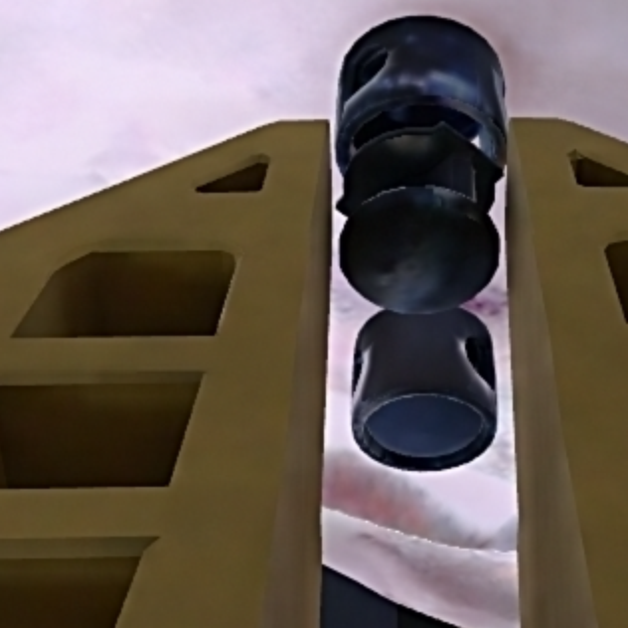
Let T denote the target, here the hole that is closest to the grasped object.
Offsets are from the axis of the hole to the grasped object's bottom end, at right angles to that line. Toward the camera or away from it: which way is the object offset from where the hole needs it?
Toward

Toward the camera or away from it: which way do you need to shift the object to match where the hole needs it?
Away

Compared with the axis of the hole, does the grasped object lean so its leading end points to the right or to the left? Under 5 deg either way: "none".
none

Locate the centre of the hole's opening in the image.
[421, 158]

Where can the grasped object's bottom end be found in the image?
[419, 182]

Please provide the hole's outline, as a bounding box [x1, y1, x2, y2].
[349, 105, 494, 207]

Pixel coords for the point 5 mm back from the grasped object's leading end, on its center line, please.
[419, 232]

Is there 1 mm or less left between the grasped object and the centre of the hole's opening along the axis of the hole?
No

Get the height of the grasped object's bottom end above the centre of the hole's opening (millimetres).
5.1 mm

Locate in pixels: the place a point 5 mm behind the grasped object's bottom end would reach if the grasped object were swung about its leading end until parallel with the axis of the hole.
[419, 235]

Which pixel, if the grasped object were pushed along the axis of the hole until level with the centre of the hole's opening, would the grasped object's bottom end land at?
[418, 134]
